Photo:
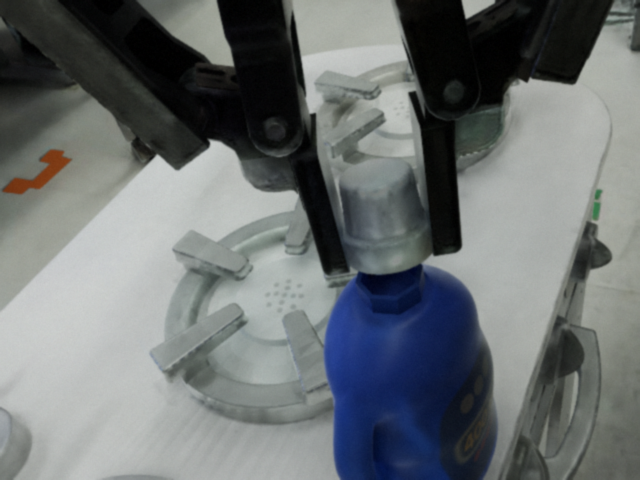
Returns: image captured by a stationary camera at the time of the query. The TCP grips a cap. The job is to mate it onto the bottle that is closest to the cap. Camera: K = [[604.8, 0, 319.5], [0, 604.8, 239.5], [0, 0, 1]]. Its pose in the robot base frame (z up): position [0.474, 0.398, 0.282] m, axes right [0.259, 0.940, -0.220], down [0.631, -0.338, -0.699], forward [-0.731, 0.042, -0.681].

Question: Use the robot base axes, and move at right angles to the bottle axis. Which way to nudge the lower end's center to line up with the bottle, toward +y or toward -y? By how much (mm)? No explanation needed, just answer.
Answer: -y, 1.5 mm
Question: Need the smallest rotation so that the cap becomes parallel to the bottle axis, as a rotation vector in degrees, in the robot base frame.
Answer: [3, 14, 0]
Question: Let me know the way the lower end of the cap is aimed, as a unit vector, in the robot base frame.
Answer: [0.24, -0.05, -0.97]
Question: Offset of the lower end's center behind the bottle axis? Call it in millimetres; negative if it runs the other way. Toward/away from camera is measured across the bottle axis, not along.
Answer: -1.1
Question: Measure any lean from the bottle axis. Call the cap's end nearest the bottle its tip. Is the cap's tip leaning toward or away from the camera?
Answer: It's leaning toward the camera.
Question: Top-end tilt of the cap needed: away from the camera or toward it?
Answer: The top end needs tilting 14.2° toward the camera.
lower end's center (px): (390, 250)
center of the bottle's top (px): (388, 273)
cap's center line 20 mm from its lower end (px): (376, 184)
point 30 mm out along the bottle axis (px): (371, 194)
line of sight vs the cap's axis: 58.7°
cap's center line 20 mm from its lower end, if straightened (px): (379, 195)
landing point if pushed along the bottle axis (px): (395, 275)
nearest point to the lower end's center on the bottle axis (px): (383, 248)
